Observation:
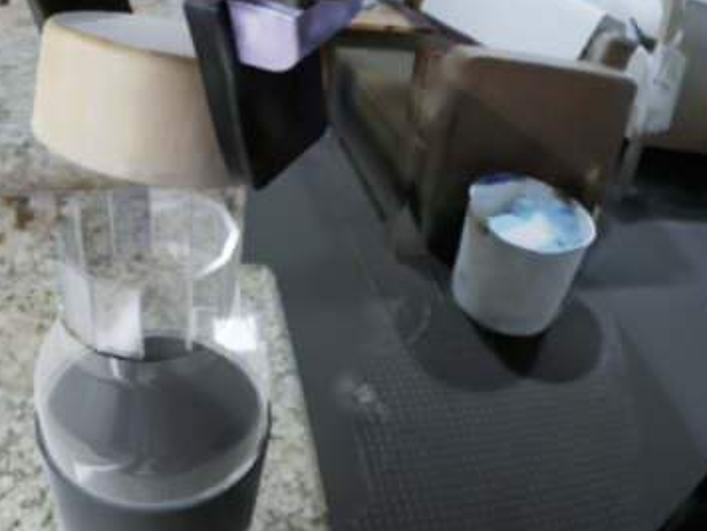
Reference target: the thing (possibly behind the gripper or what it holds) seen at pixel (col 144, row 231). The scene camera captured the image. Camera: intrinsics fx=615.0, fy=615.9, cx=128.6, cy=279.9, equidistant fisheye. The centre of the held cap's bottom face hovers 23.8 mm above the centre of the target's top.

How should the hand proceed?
Tilt the held cap's tail end 12° left and 7° towards the camera, pivoting on its lower end. Move the held cap 2.1 mm left and 1.9 mm away from the camera. Then slide it straight on.
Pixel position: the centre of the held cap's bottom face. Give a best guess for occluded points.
(150, 141)
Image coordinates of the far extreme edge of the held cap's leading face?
(146, 109)
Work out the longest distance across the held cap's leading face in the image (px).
238 px
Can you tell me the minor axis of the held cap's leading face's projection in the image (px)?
75 px
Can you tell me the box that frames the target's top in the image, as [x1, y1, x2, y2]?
[53, 185, 237, 290]
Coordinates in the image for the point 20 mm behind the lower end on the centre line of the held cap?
(168, 48)
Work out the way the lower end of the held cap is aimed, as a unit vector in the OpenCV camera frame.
[-0.16, 0.84, 0.52]
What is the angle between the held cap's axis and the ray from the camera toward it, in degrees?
72°
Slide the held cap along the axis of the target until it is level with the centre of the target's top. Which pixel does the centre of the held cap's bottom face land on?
(154, 235)
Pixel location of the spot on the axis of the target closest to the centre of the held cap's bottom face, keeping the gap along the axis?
(140, 138)
